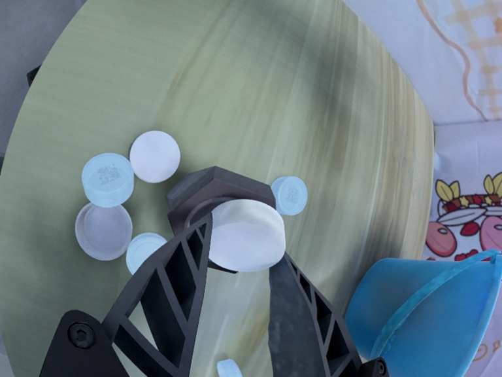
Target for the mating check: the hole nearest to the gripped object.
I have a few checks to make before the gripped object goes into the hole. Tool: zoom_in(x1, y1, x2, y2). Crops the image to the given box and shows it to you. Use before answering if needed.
zoom_in(130, 100, 360, 330)
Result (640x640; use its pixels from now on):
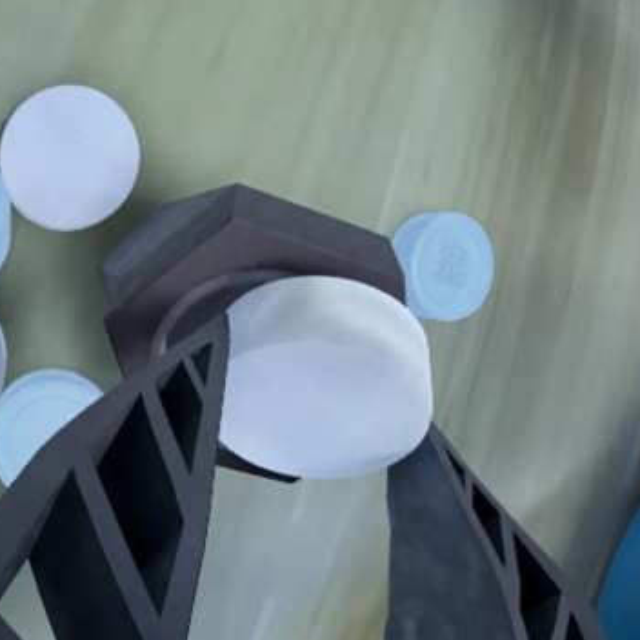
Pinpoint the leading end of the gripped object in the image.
(320, 356)
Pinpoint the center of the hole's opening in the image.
(265, 373)
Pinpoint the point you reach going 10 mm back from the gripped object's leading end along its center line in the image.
(316, 409)
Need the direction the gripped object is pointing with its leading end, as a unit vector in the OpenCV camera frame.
[0.03, -0.61, 0.79]
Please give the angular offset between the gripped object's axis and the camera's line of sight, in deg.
48 degrees
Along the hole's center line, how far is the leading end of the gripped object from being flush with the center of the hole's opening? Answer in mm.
5.1 mm
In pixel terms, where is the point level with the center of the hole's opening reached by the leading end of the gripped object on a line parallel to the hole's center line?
(318, 337)
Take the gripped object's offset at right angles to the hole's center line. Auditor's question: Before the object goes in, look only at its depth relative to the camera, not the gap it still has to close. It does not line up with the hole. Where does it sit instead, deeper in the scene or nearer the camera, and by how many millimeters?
Nearer the camera, 6.4 mm
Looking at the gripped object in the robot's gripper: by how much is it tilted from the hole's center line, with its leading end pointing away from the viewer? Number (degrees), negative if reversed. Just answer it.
-12
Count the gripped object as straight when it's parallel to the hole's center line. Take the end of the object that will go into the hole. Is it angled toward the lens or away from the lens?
Toward the lens
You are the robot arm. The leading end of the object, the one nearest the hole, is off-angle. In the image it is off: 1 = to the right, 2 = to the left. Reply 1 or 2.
1
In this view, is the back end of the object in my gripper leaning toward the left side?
Yes
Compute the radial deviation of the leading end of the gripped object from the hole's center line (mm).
10.9 mm
